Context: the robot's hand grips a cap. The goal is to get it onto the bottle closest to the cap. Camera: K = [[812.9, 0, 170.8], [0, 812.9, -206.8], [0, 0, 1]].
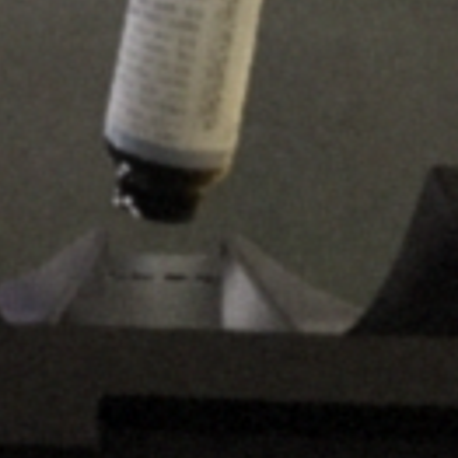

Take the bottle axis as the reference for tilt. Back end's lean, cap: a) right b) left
a

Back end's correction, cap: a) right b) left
b

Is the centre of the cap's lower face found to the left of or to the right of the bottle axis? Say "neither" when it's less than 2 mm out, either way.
Right

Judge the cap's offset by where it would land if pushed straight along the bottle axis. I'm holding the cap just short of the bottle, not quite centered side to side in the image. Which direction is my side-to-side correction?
Leftward.

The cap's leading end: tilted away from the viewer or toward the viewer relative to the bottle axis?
Away

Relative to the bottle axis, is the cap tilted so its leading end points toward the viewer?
No

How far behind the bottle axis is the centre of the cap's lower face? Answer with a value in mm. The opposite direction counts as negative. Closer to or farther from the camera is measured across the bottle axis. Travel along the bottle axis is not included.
-2

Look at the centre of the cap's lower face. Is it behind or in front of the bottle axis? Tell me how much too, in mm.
In front, 2 mm
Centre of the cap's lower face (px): (165, 256)
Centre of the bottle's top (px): (156, 204)
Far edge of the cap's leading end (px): (168, 257)
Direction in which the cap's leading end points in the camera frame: [0.04, -0.86, 0.51]
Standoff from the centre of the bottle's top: 8 mm
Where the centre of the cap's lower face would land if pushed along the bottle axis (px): (173, 212)
